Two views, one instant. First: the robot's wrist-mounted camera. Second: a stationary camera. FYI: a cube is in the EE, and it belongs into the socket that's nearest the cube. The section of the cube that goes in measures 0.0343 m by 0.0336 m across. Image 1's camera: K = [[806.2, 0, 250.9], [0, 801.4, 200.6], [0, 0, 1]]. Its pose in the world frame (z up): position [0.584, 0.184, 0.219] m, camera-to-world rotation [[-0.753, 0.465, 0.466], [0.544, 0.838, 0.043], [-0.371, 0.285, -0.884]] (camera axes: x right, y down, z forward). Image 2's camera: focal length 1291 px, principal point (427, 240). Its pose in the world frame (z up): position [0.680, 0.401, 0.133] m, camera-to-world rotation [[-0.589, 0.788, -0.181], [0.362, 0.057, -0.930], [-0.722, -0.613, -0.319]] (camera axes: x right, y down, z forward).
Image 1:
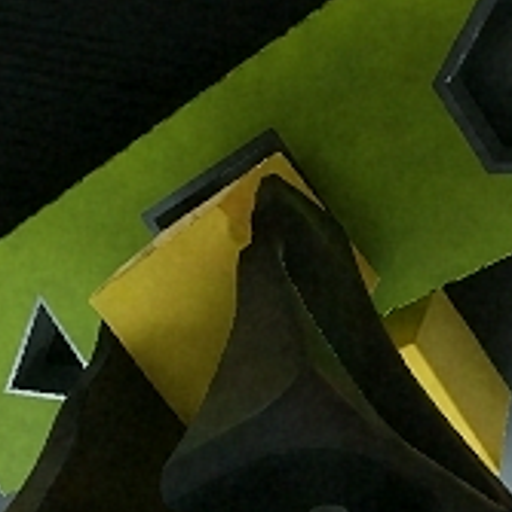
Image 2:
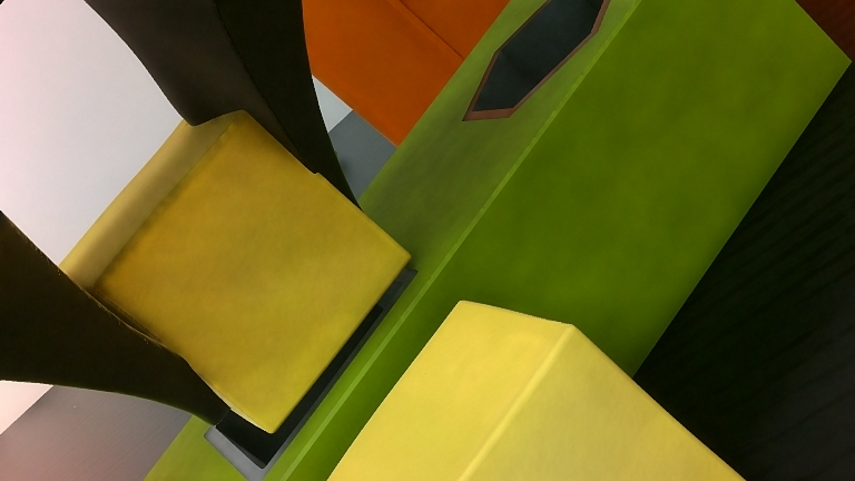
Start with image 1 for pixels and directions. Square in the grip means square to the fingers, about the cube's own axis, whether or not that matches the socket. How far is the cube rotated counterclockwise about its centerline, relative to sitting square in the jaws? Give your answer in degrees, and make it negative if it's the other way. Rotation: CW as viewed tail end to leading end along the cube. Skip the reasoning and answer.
-2

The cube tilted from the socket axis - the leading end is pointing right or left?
left

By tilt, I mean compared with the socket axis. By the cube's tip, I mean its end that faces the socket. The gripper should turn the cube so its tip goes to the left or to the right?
So the tip goes to the right.

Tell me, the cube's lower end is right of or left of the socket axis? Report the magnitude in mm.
right, 4.4 mm

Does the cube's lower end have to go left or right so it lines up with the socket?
left

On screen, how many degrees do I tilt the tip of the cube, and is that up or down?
2°, down

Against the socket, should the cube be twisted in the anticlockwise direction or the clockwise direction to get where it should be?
clockwise

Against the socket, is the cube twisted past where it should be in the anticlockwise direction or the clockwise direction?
anticlockwise
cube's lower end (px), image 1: (267, 254)
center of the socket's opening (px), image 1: (253, 248)
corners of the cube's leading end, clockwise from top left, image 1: (162, 231), (282, 146), (380, 278), (254, 351)
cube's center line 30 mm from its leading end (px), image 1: (218, 318)
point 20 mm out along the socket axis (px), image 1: (215, 283)
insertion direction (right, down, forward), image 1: [0.37, -0.29, 0.88]
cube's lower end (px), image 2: (306, 331)
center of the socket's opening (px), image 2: (303, 359)
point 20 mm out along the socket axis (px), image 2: (207, 285)
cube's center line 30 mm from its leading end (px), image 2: (166, 210)
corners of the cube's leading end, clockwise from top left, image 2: (333, 242), (414, 257), (273, 437), (209, 397)
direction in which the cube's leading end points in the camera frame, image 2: [0.67, 0.64, 0.37]
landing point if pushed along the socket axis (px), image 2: (321, 342)
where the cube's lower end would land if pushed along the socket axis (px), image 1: (272, 249)
